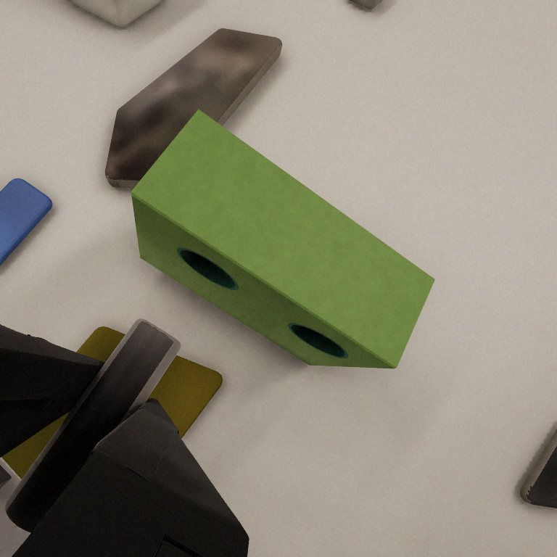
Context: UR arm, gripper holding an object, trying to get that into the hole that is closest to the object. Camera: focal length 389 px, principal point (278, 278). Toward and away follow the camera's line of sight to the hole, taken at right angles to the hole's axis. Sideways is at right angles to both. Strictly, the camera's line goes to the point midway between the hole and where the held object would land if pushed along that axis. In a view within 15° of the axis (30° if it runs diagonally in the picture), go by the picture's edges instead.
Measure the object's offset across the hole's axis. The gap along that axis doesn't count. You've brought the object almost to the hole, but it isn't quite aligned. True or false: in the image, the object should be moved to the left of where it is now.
False

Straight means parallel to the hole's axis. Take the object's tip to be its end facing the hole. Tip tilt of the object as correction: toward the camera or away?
As correction, the tip should be tilted 2° away from the camera.

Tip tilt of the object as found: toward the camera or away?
As found, the tip is tilted 2° toward the camera.
